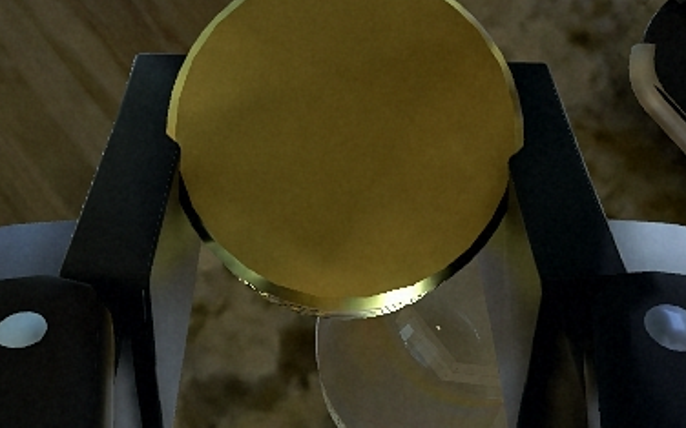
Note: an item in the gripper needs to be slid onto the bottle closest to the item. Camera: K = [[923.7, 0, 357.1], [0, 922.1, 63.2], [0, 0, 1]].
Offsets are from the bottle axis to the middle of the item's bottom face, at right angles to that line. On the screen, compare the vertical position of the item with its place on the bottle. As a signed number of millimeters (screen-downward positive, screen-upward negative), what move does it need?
+7.4 mm

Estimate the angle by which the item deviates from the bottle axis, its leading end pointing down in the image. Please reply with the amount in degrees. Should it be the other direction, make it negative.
-4.8

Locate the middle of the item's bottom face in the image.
(343, 164)

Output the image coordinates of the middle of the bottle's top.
(498, 279)

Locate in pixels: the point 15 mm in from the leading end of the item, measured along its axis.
(345, 132)

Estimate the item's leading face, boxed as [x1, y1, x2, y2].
[192, 24, 492, 318]

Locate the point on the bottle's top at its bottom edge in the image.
(505, 398)

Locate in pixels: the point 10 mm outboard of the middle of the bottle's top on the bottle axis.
(510, 266)

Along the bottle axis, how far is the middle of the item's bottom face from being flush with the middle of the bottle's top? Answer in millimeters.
Can't tell exactly from nearly end-on: roughly 20 to 35 mm. A side view would settle it.

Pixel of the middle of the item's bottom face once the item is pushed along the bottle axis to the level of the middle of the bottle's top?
(340, 227)

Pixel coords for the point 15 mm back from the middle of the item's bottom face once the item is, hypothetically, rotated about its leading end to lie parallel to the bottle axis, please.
(344, 120)

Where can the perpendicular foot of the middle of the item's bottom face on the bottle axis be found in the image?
(546, 229)

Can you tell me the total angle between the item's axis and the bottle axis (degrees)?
4.8 degrees
